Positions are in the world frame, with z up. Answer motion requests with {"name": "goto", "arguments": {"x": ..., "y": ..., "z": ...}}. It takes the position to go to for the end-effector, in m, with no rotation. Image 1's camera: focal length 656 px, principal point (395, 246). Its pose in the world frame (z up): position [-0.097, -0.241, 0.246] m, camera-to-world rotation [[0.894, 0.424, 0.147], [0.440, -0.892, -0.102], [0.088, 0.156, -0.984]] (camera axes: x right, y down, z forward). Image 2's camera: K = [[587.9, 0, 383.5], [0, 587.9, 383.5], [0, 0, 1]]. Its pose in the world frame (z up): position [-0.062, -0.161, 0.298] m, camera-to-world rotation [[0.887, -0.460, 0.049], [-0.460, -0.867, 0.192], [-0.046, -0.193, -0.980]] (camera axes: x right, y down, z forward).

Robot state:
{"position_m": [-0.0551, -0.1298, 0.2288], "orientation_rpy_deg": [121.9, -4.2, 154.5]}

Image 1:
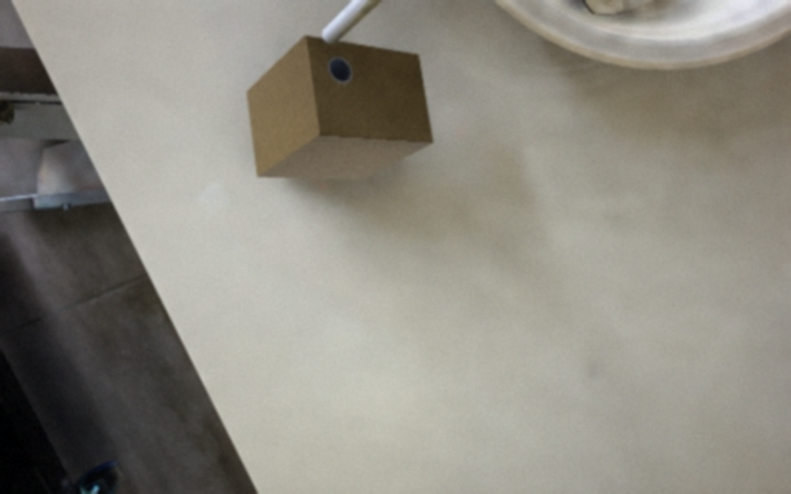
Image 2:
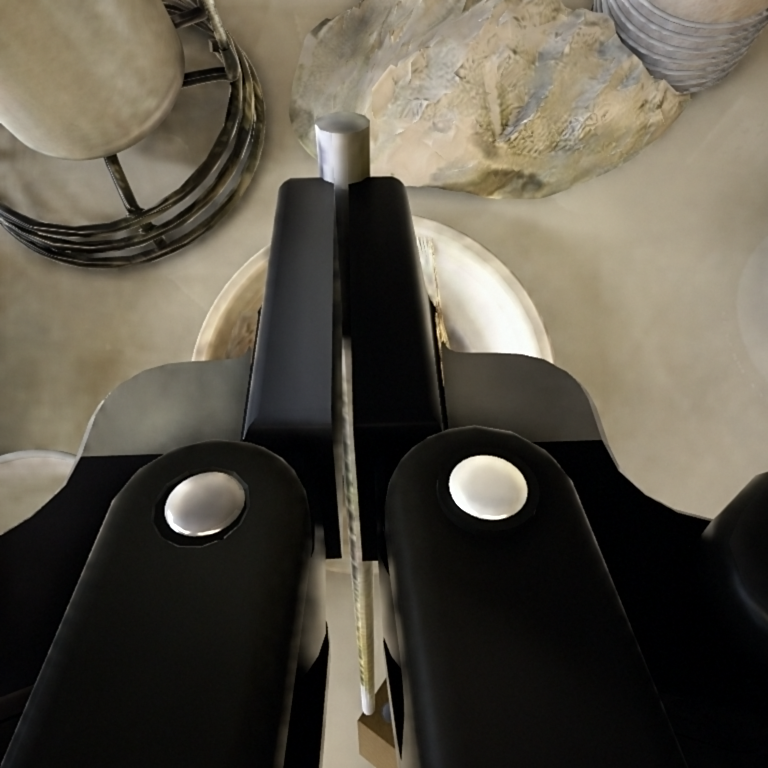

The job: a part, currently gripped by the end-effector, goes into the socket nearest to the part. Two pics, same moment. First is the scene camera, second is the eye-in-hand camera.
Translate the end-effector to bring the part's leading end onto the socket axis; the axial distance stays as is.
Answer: {"name": "goto", "arguments": {"x": -0.0478, "y": -0.1332, "z": 0.2281}}
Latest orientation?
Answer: [121.9, -4.2, 154.5]
